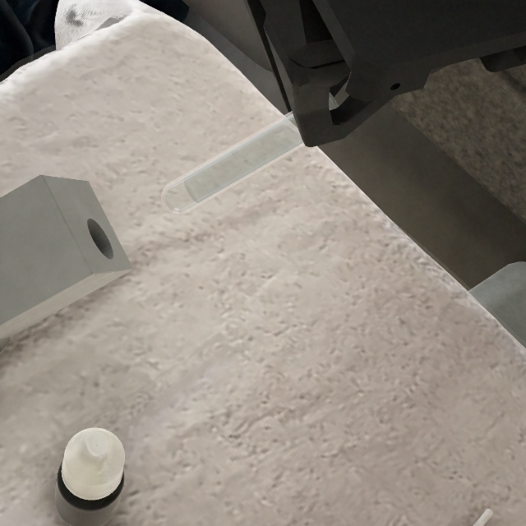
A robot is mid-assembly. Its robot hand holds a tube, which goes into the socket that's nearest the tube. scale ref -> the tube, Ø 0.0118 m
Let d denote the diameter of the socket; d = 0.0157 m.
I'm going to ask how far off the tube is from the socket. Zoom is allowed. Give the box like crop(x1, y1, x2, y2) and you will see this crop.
crop(70, 70, 300, 300)
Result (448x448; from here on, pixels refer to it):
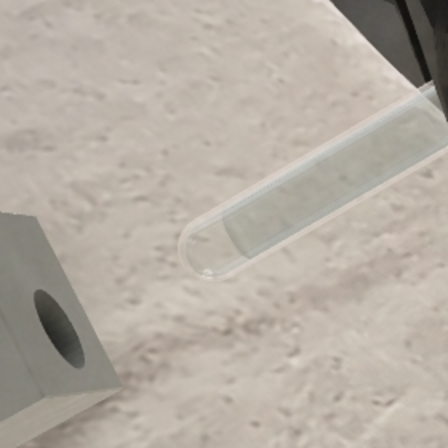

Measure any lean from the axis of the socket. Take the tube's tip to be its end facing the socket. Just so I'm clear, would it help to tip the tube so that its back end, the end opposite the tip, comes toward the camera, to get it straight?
No

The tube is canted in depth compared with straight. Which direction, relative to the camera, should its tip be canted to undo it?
Toward the camera

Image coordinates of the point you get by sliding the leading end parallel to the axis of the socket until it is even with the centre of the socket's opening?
[64, 331]

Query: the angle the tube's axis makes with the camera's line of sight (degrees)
74°

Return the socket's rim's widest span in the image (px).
91 px

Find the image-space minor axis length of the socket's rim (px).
27 px

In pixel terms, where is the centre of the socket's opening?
[59, 329]

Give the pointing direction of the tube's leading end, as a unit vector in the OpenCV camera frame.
[-0.85, 0.47, 0.23]

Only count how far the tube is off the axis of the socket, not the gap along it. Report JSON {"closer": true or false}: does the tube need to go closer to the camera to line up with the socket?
{"closer": true}

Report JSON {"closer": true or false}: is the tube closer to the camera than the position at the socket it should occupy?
{"closer": false}

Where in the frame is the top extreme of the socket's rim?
[36, 289]

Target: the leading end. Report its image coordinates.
[183, 265]

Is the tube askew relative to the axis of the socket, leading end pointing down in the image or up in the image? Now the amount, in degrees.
Down, 1°

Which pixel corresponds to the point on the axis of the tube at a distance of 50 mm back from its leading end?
[431, 121]

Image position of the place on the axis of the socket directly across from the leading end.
[179, 262]

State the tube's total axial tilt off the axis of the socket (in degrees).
3°
